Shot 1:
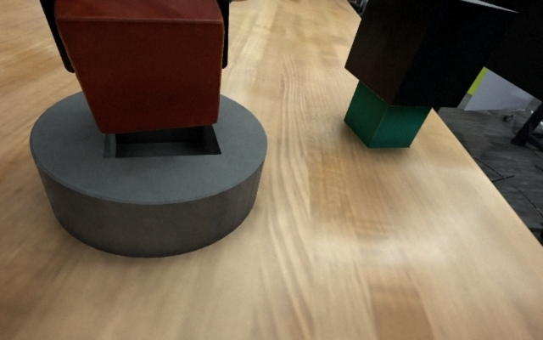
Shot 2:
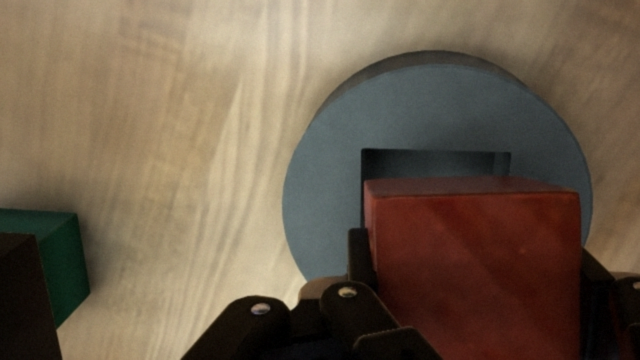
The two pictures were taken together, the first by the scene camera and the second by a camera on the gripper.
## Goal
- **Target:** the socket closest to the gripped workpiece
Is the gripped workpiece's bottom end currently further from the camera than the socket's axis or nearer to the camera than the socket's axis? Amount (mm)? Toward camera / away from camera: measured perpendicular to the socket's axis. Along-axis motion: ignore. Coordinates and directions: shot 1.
further, 4.4 mm
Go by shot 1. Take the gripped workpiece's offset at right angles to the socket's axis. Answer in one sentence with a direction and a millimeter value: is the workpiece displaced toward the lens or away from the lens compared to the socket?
It is displaced 4.4 mm away from the lens.
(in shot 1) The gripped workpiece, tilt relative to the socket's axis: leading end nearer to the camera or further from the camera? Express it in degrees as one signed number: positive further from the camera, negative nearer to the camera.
16
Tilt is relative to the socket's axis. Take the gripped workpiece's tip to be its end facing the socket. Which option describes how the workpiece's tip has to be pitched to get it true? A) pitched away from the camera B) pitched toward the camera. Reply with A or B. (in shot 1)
B
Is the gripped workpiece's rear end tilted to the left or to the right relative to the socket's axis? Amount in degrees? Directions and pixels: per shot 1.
left, 4°
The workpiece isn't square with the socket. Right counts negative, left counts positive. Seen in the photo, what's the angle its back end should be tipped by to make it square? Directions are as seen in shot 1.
-4°
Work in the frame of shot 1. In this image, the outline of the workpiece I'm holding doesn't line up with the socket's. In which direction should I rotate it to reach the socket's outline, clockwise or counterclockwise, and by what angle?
Clockwise, 3°.
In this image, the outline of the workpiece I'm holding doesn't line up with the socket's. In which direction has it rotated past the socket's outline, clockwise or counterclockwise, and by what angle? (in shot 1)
Counterclockwise, 3°.
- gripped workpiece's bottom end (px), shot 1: (156, 92)
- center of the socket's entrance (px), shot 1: (162, 126)
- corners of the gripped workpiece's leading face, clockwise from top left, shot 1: (98, 60), (199, 58), (218, 125), (100, 136)
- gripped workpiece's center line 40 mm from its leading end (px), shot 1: (144, 10)
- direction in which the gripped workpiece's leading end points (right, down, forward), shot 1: [-0.20, 0.56, 0.80]
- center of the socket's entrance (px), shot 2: (431, 217)
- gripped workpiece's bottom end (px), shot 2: (439, 250)
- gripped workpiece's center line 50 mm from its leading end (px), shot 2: (475, 296)
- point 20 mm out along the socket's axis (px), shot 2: (435, 243)
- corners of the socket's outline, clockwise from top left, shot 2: (361, 148), (512, 151), (497, 283), (359, 276)
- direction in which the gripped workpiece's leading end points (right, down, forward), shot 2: [0.05, -0.09, 0.99]
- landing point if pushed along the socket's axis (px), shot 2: (436, 229)
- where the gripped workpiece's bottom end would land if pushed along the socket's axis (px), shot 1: (157, 121)
